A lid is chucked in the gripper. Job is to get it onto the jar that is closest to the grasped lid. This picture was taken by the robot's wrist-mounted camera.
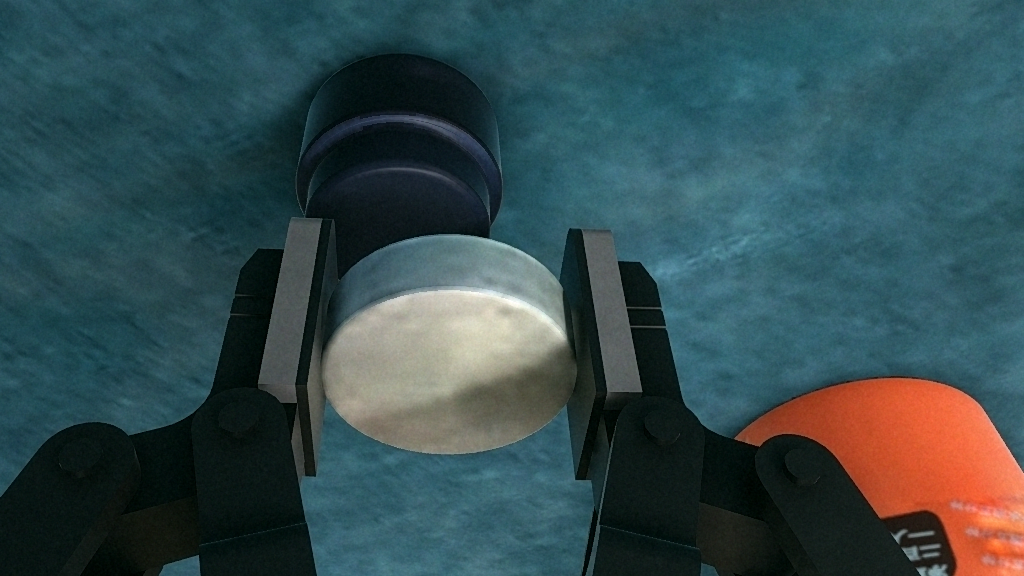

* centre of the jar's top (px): (397, 238)
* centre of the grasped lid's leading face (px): (449, 322)
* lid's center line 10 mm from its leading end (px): (449, 369)
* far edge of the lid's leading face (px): (445, 399)
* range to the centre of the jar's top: 18.0 cm
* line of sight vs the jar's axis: 43 deg
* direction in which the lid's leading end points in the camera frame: [-0.04, -0.71, 0.71]
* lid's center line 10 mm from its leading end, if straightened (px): (449, 369)
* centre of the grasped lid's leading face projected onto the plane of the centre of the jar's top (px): (449, 222)
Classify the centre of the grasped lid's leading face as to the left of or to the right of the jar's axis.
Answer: right
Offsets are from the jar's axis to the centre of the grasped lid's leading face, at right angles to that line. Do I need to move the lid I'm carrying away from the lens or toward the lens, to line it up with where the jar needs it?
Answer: I need to move it away from the lens.
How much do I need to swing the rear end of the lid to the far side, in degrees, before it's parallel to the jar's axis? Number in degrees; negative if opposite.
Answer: 1
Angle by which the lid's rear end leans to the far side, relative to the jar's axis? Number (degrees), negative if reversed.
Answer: -1
